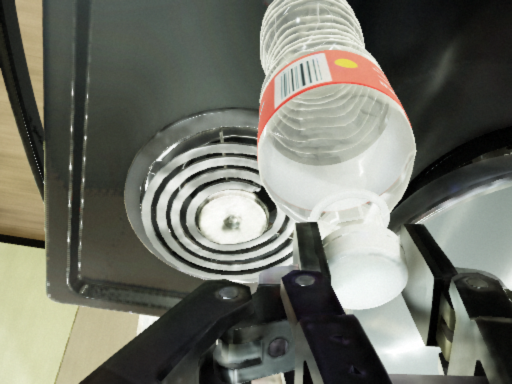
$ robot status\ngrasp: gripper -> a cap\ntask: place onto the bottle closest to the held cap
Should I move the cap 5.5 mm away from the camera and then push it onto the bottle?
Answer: Yes. It's already straight, so go ahead.
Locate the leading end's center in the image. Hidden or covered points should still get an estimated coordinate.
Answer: (358, 255)
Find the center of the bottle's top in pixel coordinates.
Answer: (353, 240)
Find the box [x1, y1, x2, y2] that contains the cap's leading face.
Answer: [314, 223, 403, 284]
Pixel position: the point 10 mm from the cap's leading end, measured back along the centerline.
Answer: (362, 279)
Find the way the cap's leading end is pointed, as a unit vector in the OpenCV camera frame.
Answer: [0.01, -0.63, 0.77]
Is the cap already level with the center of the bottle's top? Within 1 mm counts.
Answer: no
